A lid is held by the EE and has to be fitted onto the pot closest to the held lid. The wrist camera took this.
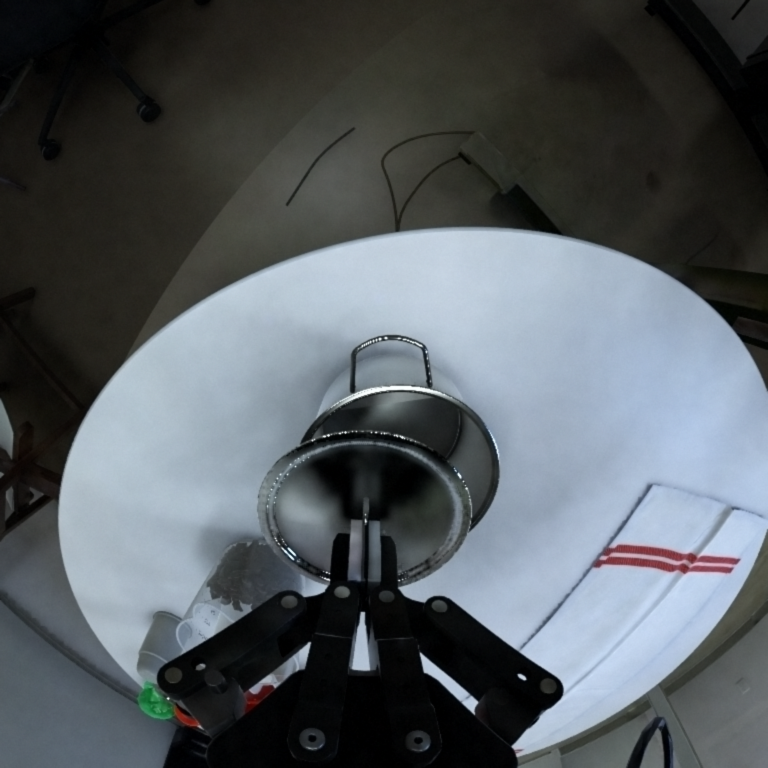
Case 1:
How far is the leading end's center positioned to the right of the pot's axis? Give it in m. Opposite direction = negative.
-0.016
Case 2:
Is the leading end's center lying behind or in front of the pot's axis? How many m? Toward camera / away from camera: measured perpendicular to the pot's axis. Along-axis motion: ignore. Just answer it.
Behind, 0.017 m
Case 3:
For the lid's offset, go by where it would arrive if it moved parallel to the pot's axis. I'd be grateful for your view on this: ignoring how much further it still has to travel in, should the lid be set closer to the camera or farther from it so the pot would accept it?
closer
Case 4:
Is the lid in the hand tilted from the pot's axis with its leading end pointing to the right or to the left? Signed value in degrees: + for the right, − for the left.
-0.2
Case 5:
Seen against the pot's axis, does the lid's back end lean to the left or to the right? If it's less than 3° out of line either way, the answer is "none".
none
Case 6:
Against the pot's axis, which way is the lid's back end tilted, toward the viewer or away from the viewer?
Away
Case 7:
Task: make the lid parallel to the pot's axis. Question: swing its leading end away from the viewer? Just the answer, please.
Yes
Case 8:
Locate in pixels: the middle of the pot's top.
[397, 485]
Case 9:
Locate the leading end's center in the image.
[363, 520]
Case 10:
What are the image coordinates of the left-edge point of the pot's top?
[292, 485]
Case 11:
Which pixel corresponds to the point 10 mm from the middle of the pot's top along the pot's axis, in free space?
[398, 497]
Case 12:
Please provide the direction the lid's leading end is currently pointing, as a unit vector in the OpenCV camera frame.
[-0.02, -0.36, 0.93]
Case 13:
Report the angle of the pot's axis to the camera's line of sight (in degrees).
33.2°
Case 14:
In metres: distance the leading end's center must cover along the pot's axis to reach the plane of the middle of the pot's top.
0.005 m
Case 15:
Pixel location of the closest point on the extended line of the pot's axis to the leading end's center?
[398, 490]
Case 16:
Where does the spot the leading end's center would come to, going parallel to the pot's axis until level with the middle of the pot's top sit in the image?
[364, 514]
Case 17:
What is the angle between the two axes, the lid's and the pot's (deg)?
3.2°
